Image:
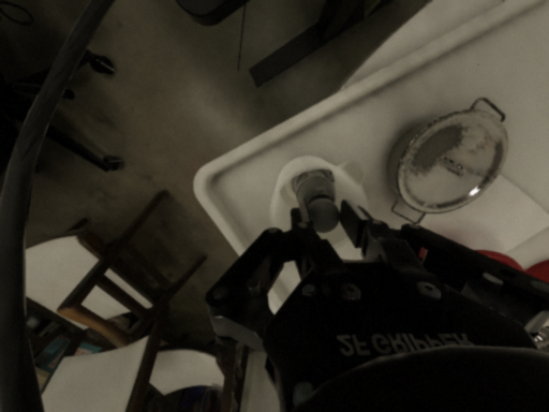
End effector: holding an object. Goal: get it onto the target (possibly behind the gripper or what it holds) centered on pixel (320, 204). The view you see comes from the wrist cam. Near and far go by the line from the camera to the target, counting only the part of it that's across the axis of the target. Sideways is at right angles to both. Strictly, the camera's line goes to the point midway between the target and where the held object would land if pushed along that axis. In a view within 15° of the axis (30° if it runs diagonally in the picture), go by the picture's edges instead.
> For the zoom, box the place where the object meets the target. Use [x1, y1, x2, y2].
[260, 160, 370, 270]
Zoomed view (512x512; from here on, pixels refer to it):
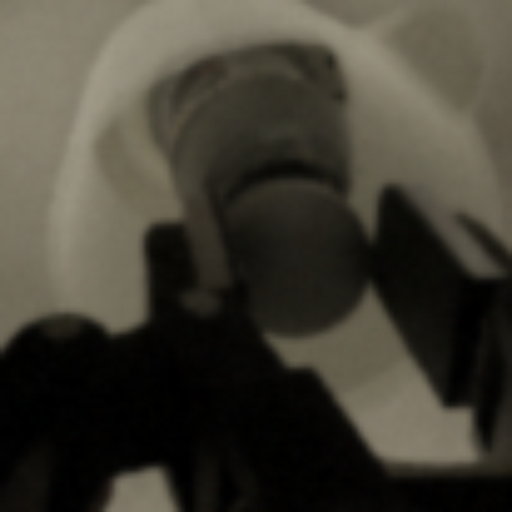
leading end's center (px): (286, 255)
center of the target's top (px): (283, 208)
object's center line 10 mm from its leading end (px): (298, 268)
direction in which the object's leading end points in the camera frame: [0.02, -0.18, 0.98]
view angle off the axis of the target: 27°
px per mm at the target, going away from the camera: 4.6
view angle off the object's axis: 18°
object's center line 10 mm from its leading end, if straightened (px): (298, 281)
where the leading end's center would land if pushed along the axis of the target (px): (277, 234)
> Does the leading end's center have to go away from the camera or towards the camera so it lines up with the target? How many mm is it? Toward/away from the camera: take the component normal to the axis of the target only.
towards, 4.6 mm
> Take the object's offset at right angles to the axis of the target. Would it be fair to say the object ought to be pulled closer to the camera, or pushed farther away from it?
pulled
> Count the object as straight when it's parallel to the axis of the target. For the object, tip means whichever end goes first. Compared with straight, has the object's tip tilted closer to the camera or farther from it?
Farther from the camera.
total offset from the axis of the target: 5.7 mm
